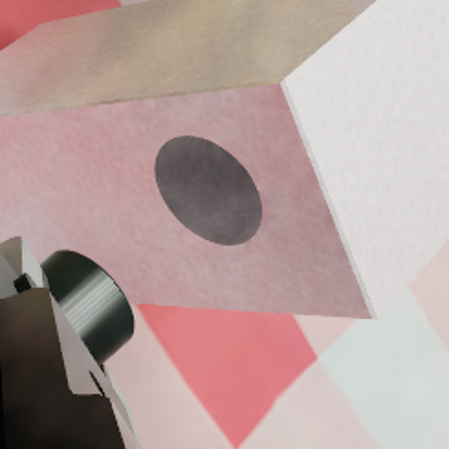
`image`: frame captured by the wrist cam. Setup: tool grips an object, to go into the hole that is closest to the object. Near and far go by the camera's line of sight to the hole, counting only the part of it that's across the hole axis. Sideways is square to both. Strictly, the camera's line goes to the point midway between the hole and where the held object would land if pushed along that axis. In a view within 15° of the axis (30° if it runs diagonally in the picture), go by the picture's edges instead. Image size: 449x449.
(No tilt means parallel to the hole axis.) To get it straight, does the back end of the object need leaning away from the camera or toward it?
Toward the camera
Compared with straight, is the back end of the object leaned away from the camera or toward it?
Away from the camera
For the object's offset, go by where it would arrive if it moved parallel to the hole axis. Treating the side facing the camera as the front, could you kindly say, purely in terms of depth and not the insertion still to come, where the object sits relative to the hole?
Behind it
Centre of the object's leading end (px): [91, 296]
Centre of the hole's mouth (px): [206, 191]
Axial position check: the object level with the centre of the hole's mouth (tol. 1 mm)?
No
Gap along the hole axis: 26.3 mm
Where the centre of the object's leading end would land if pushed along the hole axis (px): [197, 201]
